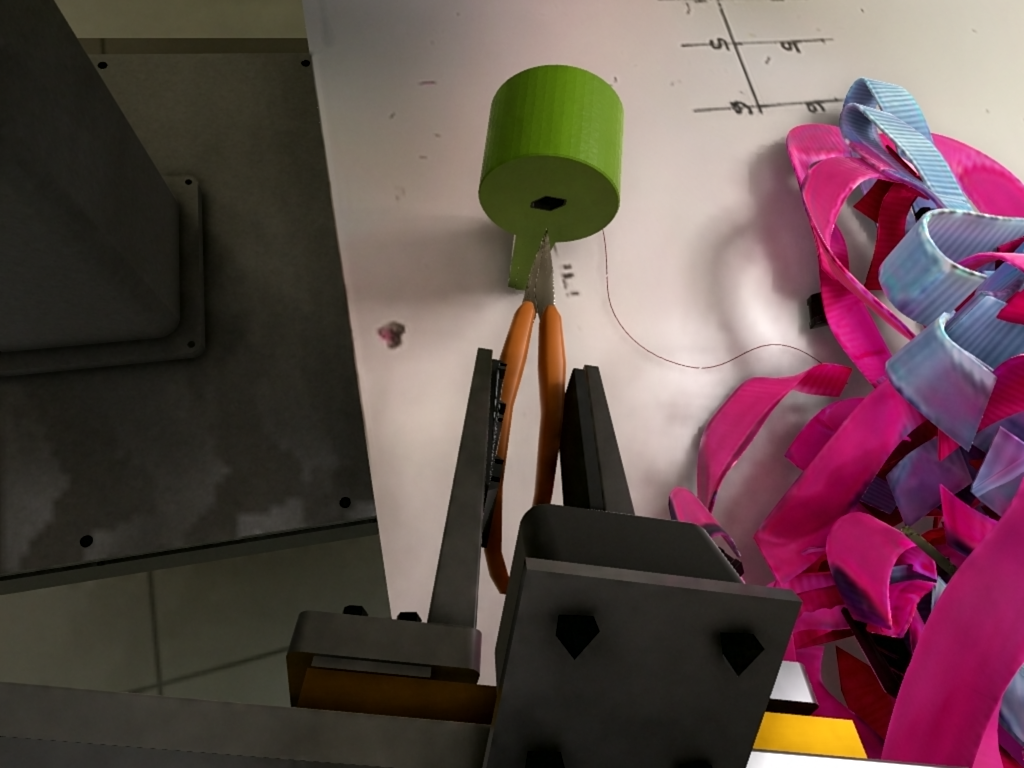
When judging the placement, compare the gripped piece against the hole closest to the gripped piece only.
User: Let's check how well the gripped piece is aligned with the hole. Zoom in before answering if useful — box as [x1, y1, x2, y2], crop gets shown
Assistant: [440, 160, 600, 320]
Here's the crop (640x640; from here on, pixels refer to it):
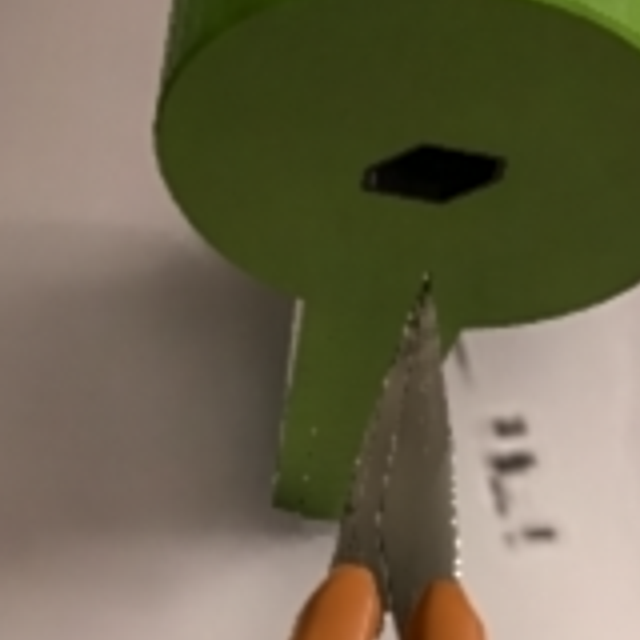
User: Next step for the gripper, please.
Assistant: Shift the gripped piece 3 mm away from the camera. Then slide it straight in.
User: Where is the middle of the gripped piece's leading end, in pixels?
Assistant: x=425, y=278
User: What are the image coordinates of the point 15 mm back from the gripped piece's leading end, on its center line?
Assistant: x=407, y=451
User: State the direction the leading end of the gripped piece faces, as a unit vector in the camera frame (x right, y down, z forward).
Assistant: [0.11, -0.94, 0.32]
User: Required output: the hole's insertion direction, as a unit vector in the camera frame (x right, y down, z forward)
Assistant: [0.10, -0.94, 0.33]
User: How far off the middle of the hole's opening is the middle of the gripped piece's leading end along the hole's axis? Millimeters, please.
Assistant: 12 mm
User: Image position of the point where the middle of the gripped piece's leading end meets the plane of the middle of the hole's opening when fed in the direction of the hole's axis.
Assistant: x=438, y=149
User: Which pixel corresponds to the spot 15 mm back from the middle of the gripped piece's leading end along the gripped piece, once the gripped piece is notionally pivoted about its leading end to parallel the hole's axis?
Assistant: x=408, y=450
